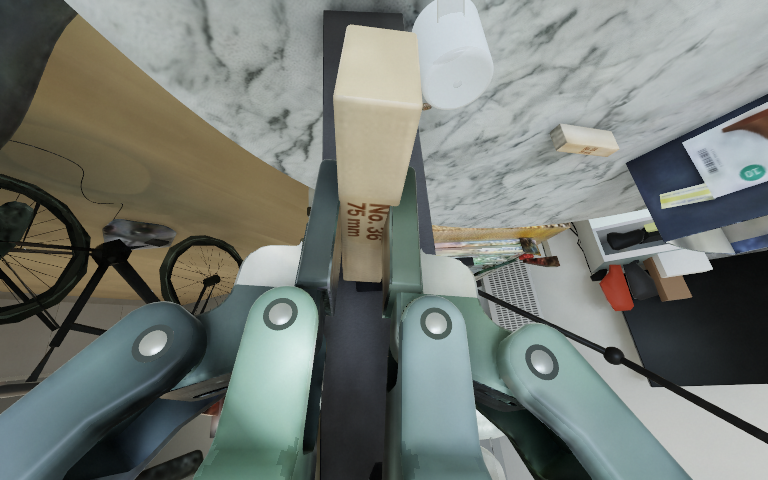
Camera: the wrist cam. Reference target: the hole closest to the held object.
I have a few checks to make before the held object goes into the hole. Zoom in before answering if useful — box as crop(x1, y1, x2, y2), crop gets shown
crop(210, 0, 560, 350)
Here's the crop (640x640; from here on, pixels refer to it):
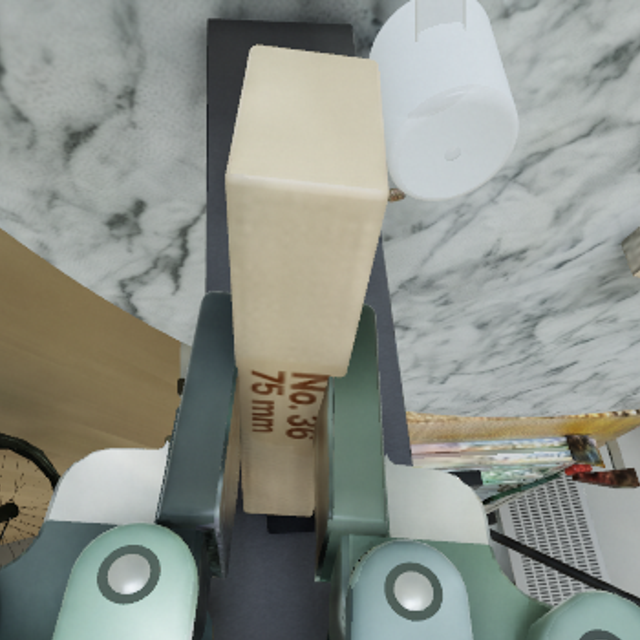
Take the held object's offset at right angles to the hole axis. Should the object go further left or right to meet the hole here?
right
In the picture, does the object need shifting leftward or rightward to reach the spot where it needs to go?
It needs shifting rightward.
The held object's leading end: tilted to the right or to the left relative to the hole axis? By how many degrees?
0.4° left
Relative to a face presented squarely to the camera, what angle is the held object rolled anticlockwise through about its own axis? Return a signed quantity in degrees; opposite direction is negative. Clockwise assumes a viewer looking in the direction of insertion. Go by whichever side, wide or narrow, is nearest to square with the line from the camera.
1.0
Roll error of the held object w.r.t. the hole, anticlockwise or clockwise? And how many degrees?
6.2° clockwise
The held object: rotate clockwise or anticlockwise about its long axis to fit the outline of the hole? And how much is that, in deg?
6.2° anticlockwise
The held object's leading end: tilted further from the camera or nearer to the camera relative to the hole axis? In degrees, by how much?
10.5° nearer
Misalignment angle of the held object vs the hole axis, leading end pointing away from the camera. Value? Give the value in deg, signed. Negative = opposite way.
-10.5
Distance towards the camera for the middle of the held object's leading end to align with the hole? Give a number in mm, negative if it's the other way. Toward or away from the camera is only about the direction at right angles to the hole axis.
-0.6
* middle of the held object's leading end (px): (281, 464)
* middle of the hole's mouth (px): (303, 471)
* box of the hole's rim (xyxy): [263, 414, 347, 534]
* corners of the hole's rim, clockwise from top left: (263, 417), (337, 414), (347, 530), (267, 534)
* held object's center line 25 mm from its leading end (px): (287, 399)
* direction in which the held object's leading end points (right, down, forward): [-0.10, 0.51, 0.85]
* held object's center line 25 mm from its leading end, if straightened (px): (283, 421)
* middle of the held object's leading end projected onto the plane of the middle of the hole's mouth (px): (281, 471)
